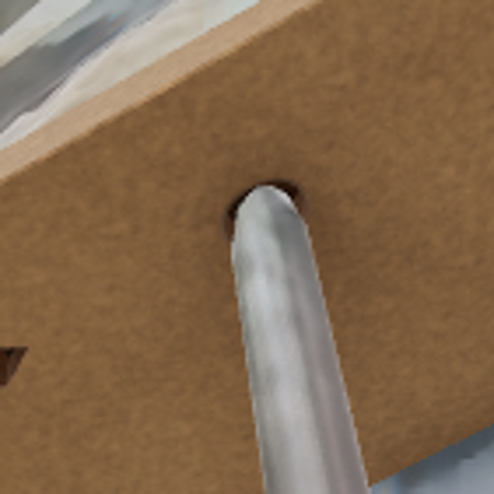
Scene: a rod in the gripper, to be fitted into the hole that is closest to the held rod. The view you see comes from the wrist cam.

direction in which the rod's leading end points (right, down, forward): [-0.19, -0.69, 0.69]
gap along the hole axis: 0.0121 m
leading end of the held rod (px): [261, 196]
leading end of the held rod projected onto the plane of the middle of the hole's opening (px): [255, 170]
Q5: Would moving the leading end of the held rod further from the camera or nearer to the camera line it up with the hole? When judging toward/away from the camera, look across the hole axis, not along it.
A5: further
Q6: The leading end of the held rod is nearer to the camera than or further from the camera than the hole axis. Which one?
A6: nearer
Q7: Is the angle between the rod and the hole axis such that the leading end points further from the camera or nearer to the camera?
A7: nearer
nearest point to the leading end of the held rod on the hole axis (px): [272, 245]
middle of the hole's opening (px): [266, 217]
